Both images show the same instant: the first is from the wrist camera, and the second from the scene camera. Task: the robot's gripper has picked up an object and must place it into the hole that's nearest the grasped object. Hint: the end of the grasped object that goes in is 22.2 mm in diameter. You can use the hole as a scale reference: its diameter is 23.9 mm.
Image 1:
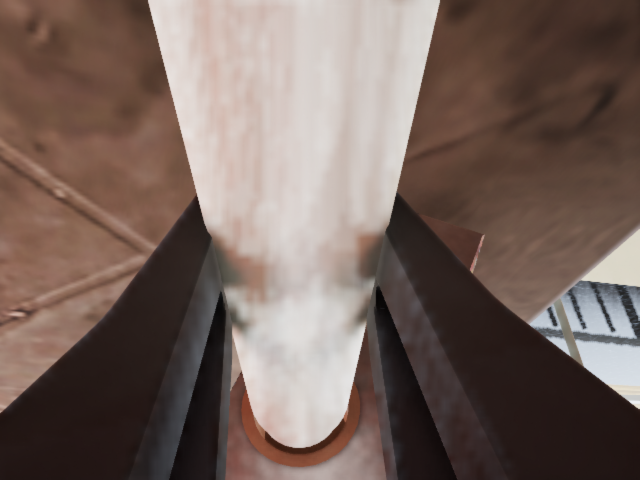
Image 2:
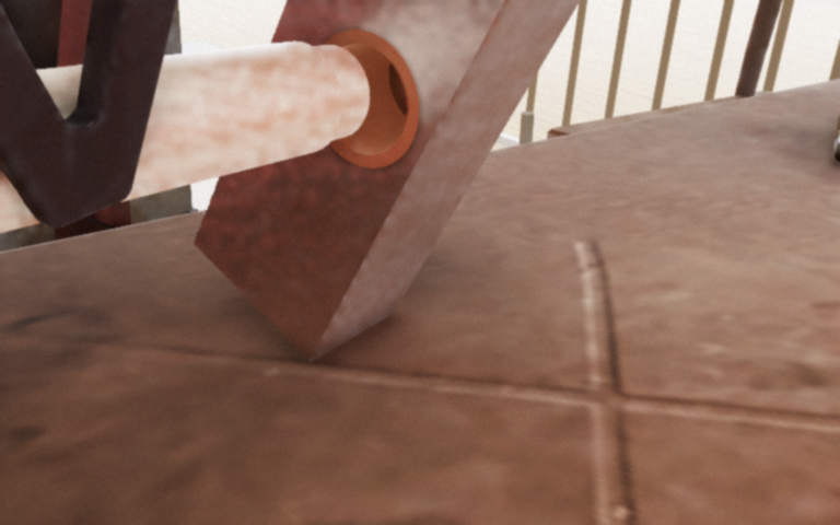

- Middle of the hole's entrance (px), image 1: [300, 405]
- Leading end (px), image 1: [299, 407]
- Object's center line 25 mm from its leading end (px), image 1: [299, 369]
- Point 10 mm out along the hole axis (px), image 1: [297, 390]
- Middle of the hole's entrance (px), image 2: [362, 100]
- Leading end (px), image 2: [337, 91]
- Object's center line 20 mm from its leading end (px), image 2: [266, 104]
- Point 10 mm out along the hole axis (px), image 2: [332, 109]
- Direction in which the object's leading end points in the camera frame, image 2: [0.62, -0.26, 0.74]
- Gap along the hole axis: 8.2 mm
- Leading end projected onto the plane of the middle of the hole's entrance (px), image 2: [361, 84]
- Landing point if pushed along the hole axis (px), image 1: [301, 419]

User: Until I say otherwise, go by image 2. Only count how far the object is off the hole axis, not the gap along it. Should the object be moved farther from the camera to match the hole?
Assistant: Yes

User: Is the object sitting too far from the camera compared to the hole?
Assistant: No

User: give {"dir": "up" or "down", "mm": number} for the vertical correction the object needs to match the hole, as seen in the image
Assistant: {"dir": "down", "mm": 3.3}

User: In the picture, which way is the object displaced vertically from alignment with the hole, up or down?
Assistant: Up

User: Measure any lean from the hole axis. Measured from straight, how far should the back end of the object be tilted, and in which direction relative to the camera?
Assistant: 2°, toward the camera

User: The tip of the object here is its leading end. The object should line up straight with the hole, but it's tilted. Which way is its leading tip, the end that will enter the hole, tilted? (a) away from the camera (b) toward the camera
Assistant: b
